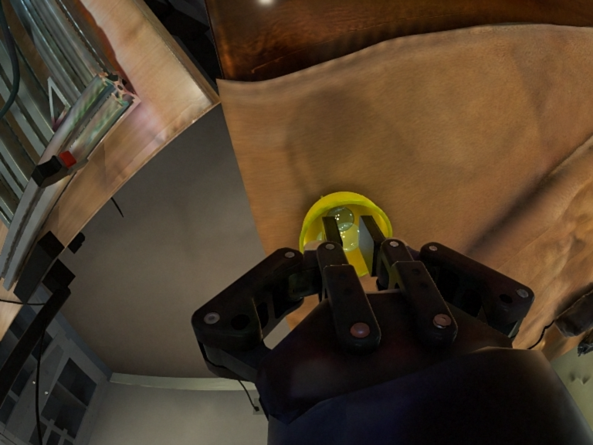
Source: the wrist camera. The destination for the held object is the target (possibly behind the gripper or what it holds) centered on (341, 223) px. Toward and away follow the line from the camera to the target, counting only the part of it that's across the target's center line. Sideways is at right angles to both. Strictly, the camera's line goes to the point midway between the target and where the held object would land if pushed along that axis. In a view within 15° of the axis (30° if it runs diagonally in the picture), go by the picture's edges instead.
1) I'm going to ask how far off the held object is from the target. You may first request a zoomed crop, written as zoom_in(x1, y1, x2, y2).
zoom_in(290, 190, 390, 290)
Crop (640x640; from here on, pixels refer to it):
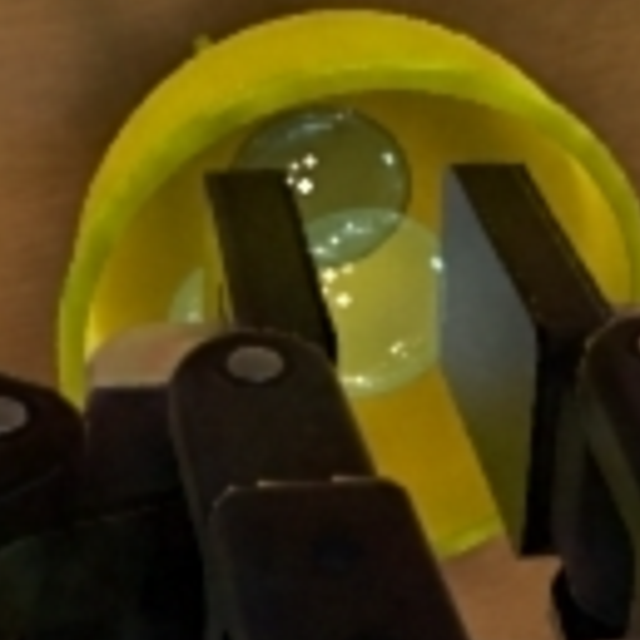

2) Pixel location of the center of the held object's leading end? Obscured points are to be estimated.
(354, 292)

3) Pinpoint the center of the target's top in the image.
(327, 216)

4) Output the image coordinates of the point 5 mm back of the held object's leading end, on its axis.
(363, 316)

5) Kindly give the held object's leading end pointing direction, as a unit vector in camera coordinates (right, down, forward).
[-0.01, -0.43, 0.90]

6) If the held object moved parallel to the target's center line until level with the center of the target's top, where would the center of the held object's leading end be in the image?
(328, 215)
